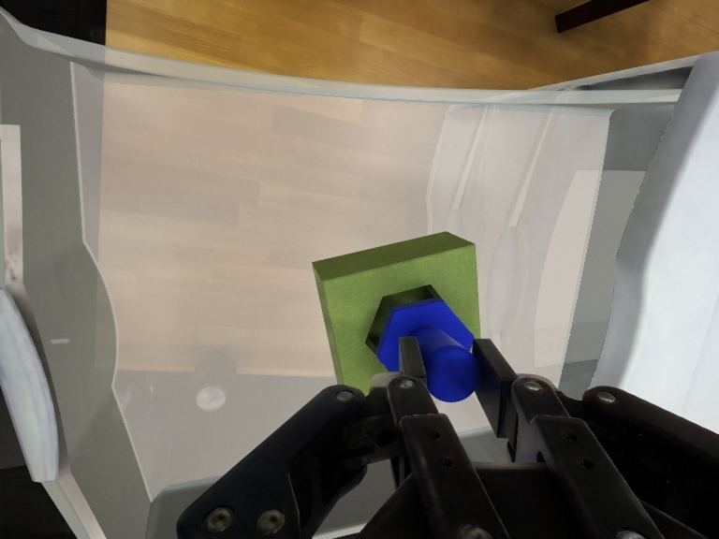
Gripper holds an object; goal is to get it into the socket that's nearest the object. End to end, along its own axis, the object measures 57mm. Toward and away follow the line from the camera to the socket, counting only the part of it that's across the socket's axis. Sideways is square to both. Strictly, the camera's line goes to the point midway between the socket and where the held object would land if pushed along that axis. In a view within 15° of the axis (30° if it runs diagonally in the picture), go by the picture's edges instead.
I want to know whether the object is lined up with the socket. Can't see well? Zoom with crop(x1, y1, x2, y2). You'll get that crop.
crop(340, 200, 590, 450)
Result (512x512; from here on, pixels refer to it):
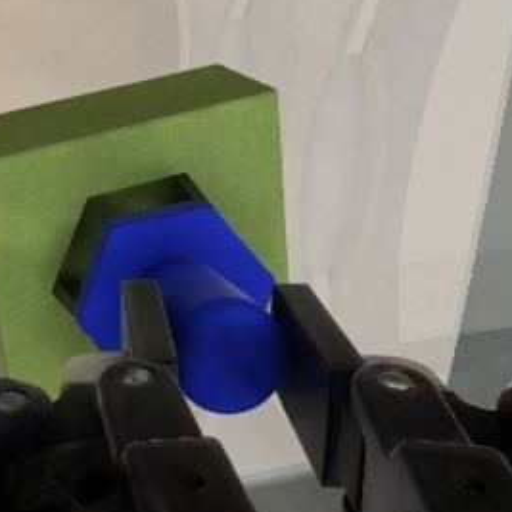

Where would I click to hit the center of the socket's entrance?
[147, 265]

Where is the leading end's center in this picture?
[166, 290]

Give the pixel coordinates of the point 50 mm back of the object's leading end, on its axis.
[223, 349]

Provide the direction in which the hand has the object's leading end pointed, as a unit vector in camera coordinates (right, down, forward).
[-0.06, -0.05, 1.00]

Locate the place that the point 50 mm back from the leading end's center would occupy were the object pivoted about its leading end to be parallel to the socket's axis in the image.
[267, 406]

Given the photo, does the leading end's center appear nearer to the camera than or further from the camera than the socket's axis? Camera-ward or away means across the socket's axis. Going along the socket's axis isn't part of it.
further

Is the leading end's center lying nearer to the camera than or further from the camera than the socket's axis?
further

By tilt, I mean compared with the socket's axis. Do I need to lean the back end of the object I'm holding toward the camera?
No.

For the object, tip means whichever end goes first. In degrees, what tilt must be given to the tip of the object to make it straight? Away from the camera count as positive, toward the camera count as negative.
-19°
